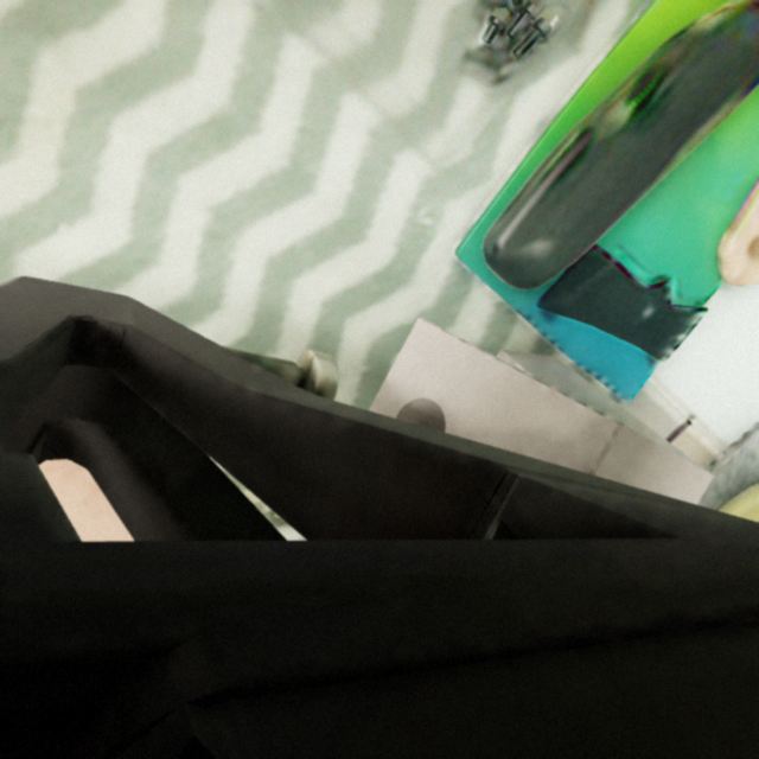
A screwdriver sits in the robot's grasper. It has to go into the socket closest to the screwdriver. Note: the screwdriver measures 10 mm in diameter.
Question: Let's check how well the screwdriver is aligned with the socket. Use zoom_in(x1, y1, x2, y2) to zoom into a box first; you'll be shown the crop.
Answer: zoom_in(240, 300, 520, 580)
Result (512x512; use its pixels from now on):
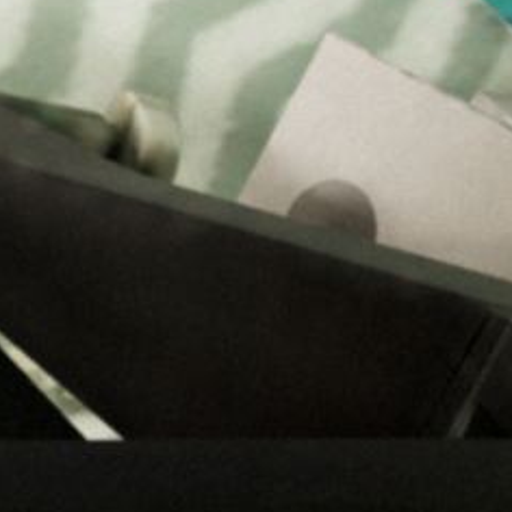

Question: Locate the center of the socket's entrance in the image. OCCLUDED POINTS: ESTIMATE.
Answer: (327, 236)

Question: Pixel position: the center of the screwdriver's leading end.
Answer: (159, 160)

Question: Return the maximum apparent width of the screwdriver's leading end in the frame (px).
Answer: 121 px

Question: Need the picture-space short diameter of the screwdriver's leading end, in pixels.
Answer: 54 px

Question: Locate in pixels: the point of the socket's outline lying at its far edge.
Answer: (283, 220)

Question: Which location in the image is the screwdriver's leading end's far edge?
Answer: (135, 149)

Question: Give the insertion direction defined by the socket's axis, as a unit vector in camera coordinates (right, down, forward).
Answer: [0.61, 0.24, 0.76]

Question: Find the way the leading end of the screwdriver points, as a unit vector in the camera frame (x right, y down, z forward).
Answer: [0.84, 0.18, 0.51]

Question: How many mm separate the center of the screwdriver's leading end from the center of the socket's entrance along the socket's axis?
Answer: 24.5 mm

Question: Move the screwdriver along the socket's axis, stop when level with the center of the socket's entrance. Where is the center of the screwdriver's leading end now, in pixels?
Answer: (325, 218)

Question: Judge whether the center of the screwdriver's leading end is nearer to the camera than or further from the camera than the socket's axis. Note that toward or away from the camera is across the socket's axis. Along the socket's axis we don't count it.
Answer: further

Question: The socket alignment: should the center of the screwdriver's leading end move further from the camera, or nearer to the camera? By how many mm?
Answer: nearer, 0.8 mm

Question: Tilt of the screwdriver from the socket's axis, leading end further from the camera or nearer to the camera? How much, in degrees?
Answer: nearer, 18.8°

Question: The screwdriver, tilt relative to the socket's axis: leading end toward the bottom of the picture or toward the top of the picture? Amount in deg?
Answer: up, 7.0°

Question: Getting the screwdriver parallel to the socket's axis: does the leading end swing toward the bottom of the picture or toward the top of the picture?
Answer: down

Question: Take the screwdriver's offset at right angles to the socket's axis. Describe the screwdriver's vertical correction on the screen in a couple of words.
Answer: Move it down
